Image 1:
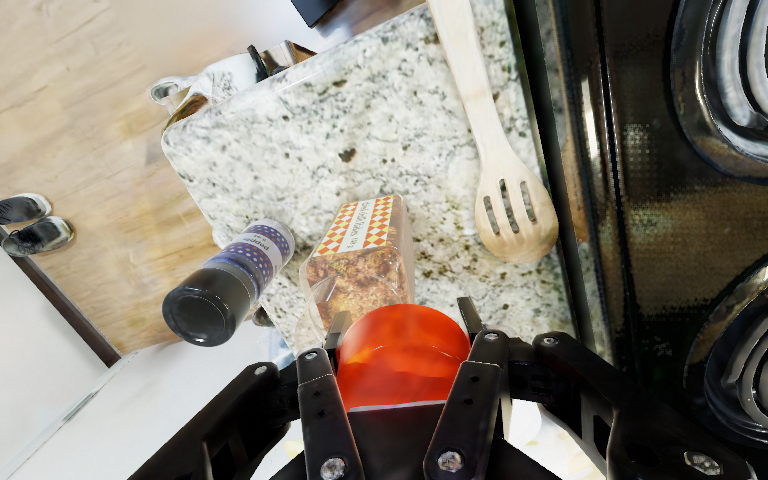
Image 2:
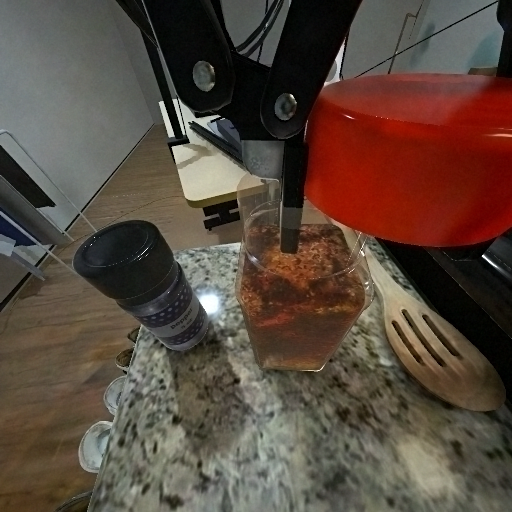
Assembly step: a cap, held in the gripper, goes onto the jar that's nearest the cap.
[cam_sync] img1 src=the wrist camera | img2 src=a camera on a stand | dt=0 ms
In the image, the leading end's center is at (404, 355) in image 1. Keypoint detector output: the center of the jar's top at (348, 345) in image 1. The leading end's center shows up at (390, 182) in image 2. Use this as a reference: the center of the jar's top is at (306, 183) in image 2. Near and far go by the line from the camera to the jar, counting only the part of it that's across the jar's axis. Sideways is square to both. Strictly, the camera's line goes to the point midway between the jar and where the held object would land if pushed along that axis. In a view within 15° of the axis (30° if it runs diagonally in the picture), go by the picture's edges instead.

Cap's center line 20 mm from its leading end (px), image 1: (406, 393)
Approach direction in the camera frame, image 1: [0.06, -0.41, 0.91]
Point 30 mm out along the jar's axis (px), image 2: (321, 69)
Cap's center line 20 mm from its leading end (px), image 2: (430, 102)
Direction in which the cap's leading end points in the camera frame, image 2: [0.05, 0.66, 0.75]
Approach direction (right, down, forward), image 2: [0.07, 0.67, 0.74]
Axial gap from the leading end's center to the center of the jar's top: 3.3 mm
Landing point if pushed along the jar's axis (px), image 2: (386, 191)
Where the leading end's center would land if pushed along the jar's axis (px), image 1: (404, 350)
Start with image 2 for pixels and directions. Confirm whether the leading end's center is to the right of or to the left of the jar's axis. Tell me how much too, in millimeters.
Right, 25.6 mm
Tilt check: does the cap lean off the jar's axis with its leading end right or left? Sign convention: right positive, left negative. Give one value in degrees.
-1
